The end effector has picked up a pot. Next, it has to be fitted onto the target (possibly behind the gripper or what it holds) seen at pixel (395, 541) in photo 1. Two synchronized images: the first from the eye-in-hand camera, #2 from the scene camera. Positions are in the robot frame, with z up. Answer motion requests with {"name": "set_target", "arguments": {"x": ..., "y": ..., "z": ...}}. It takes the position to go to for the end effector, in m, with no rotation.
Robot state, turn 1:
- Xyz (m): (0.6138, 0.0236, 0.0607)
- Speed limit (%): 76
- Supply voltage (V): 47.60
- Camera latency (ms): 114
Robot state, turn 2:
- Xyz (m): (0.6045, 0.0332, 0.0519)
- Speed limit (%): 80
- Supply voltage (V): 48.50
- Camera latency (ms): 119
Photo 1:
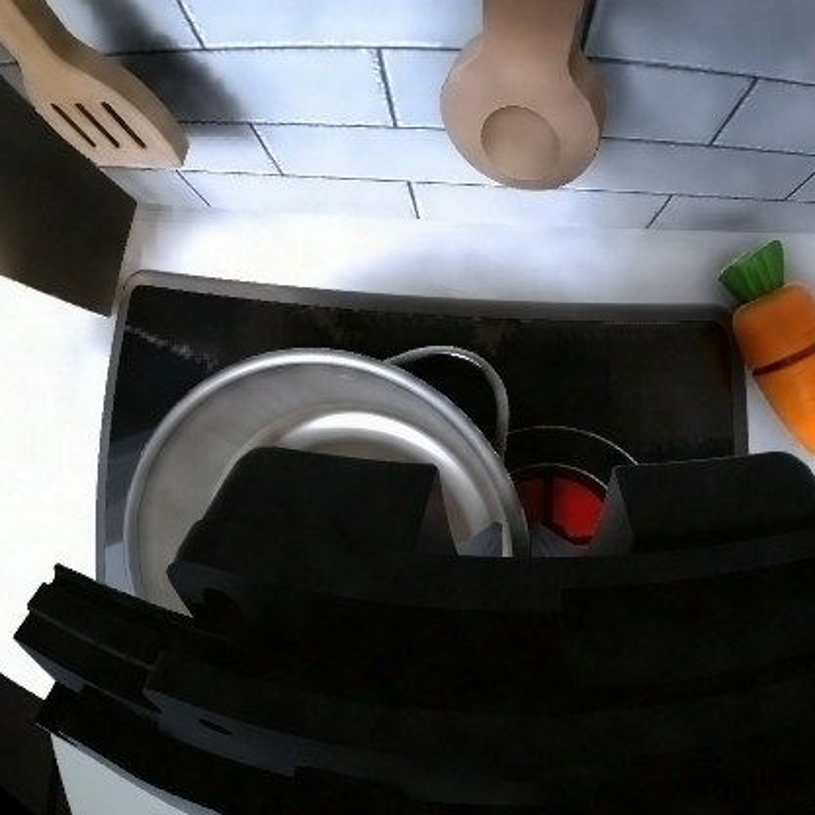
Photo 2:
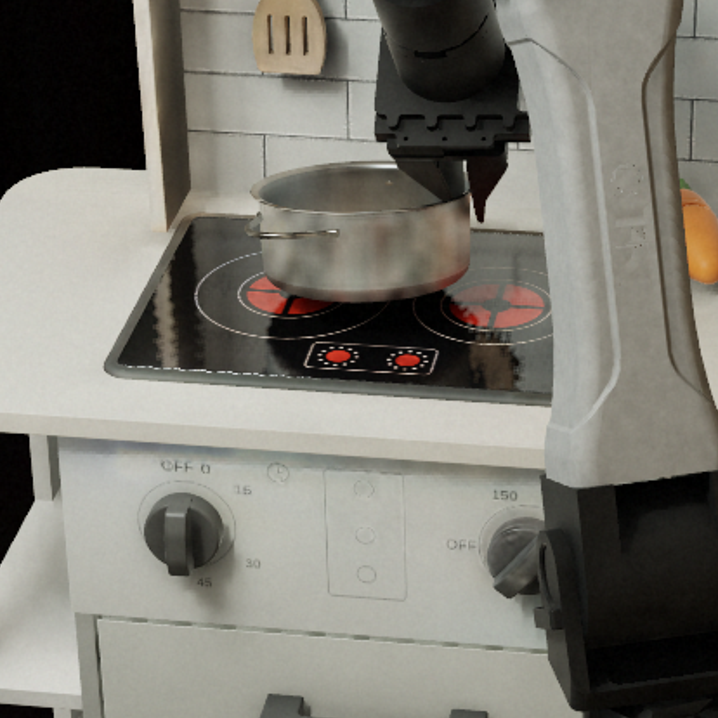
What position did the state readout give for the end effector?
(0.6045, 0.0332, 0.0519)

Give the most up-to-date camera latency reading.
119 ms

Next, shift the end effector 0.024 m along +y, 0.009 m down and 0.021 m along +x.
{"name": "set_target", "arguments": {"x": 0.6255, "y": 0.0572, "z": 0.0429}}
